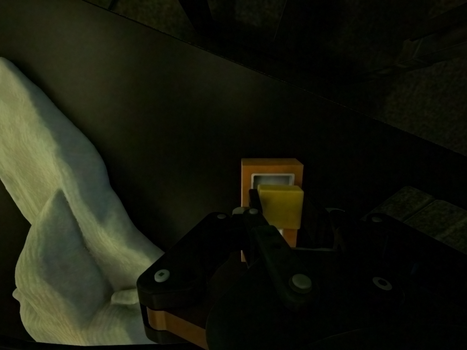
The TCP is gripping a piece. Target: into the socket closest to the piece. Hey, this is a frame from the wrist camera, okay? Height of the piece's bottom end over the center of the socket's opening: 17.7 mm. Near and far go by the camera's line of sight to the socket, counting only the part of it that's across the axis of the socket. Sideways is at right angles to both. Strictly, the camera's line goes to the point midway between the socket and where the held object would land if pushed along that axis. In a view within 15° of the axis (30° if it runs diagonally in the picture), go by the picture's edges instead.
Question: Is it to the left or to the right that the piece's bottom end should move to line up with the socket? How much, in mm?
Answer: 0.1 mm left
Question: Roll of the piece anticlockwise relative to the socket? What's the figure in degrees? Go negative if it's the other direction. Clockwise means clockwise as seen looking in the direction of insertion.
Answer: -2
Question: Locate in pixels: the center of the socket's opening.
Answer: (272, 192)
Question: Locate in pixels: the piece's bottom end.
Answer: (276, 202)
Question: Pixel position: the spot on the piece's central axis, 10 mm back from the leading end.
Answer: (279, 207)
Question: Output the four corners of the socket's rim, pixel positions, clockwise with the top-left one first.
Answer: (253, 175), (292, 175), (289, 208), (252, 208)
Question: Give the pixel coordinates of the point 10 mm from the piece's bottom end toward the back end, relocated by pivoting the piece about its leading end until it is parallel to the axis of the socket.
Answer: (279, 208)
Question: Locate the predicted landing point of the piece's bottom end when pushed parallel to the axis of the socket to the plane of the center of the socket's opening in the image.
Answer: (273, 194)
